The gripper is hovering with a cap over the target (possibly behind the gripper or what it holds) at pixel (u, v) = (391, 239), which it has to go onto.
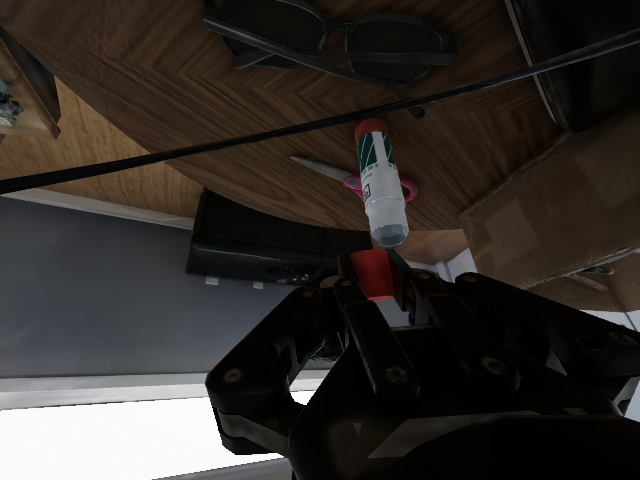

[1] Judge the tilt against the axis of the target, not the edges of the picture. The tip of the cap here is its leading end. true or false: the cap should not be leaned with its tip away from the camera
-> false
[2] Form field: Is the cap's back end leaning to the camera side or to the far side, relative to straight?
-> The back end leans 9.4° to the far side.
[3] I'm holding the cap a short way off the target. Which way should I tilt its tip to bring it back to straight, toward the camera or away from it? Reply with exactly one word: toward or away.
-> away
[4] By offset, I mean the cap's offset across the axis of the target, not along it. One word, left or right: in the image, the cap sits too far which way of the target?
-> left
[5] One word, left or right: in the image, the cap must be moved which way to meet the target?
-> right
